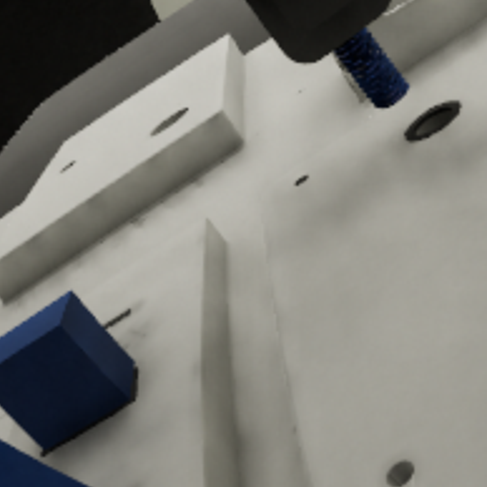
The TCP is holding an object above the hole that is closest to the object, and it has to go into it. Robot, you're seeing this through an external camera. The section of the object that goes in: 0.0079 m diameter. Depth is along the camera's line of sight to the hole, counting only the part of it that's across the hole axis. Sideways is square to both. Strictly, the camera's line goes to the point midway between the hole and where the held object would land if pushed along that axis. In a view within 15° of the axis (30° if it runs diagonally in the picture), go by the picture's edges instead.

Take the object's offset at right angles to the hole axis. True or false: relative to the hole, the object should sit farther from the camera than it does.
False
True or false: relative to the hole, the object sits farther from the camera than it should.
True
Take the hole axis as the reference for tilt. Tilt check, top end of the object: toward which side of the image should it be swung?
Right
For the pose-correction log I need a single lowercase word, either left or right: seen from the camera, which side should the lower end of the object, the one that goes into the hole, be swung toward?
left
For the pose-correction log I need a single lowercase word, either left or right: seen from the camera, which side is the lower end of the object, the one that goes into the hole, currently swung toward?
right
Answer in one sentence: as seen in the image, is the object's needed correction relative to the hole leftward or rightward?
Its needed correction is rightward.
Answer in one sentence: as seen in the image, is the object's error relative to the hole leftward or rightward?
Its error is leftward.
